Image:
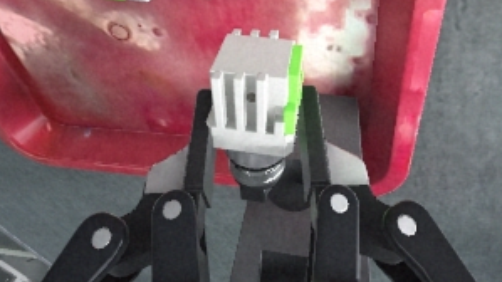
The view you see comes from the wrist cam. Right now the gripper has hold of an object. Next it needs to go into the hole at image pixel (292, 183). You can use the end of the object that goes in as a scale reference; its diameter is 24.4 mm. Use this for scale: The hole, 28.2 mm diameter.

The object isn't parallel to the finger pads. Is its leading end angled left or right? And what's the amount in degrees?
left, 1 degree

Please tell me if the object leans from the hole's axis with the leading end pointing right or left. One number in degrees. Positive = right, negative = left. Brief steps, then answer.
Leading end at (257,180)
50 mm back along its center line: (256,99)
If it were straight, that would be at (257,103)
The difference has a component of 1.1 px left
At about 2.7 px/mm, that's 1.1 / 2.7 = 0.4 mm
Its back end leans asin(0.4 / 50) = 0° that way
Answer: 0

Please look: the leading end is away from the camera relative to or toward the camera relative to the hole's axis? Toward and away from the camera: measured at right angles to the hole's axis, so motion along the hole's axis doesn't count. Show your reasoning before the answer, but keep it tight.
Leading end at (257,180), hole at (292,183)
Gap along the axis ≈ 16.1 mm
Pushed straight in, it lands at (257,199)
Its miss has a component of 18.1 px toward the camera
Scale that way ≈ 1.96 px/mm
Offset = 18.1 / 1.96 = 9.2 mm
Answer: toward

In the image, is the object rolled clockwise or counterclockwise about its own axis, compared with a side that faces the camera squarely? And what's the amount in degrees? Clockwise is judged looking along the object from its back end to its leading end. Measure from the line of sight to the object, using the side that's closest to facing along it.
clockwise, 11 degrees

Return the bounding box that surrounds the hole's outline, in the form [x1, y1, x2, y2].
[264, 158, 320, 211]

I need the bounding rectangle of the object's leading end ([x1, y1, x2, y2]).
[239, 158, 273, 204]

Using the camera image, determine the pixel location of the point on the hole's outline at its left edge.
(264,181)

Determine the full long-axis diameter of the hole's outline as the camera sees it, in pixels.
57 px

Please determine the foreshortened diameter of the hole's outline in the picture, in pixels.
52 px

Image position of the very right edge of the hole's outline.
(320,185)
